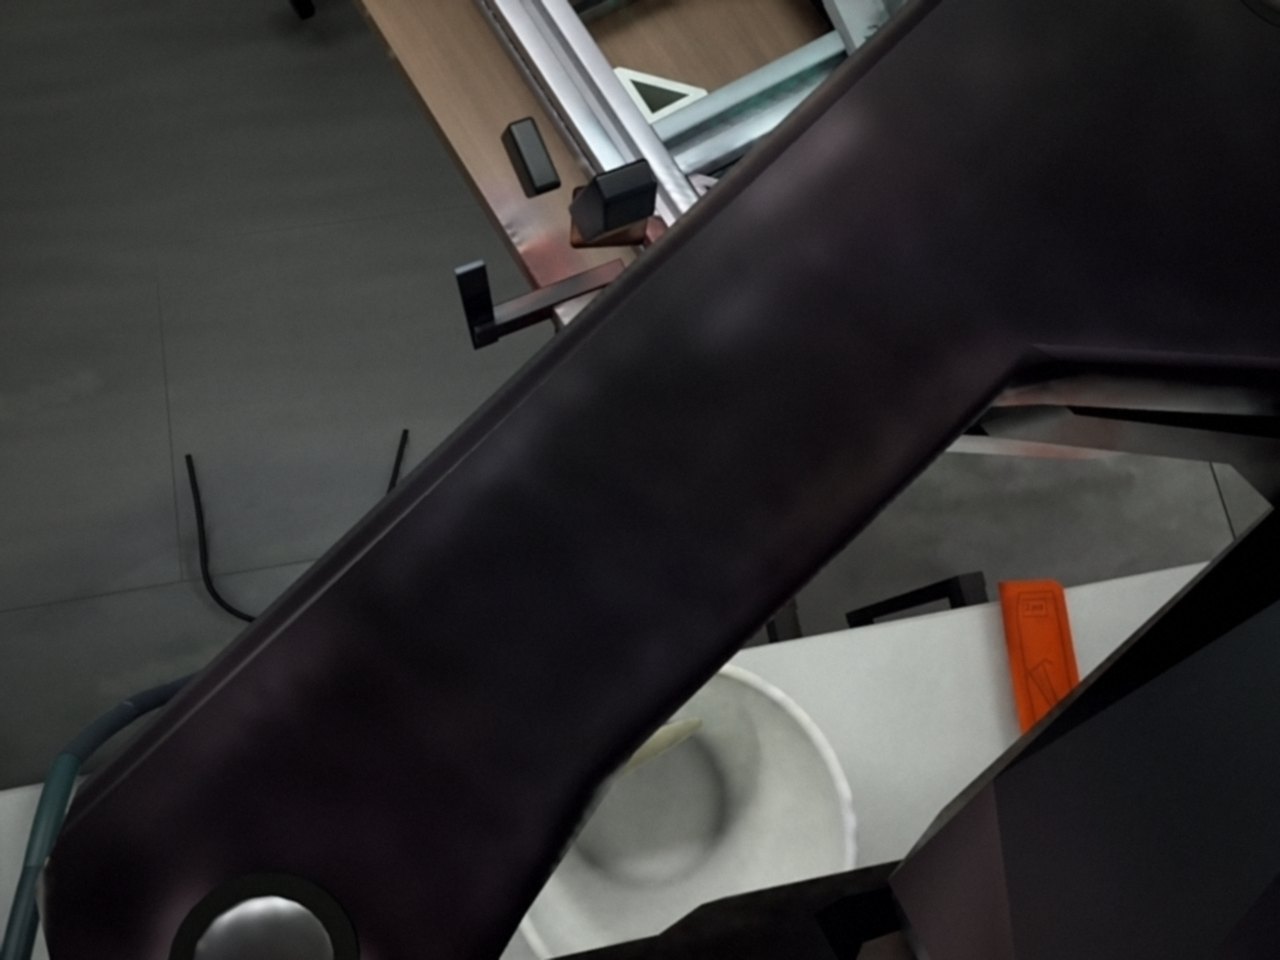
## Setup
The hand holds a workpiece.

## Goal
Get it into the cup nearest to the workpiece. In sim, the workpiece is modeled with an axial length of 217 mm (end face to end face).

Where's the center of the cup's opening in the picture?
(682, 838)

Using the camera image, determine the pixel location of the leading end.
(697, 722)

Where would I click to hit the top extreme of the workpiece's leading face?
(697, 716)

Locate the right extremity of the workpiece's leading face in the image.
(703, 722)

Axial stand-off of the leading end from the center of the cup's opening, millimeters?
Unclear from nearly end-on: about 0 to 27 mm. A look from the side would settle it.

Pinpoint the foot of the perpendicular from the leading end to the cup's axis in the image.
(685, 841)

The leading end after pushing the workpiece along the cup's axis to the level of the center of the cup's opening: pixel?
(695, 722)

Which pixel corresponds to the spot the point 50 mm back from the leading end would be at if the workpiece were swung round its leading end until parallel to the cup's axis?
(733, 724)

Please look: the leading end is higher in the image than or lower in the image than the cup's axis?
Higher

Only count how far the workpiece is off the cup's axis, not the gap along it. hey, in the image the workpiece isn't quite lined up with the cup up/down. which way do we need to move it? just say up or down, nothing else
down

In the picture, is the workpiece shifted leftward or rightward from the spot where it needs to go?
It's shifted rightward.

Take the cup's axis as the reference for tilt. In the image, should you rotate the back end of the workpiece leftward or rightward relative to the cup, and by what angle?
Rightward, 22.1°

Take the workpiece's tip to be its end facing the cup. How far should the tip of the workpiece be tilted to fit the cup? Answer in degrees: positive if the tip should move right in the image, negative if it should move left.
-22.1°

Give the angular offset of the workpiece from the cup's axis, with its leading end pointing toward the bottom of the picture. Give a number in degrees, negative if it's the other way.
-9.2

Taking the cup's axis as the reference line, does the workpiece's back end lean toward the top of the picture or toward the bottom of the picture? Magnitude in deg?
Down, 9.2°
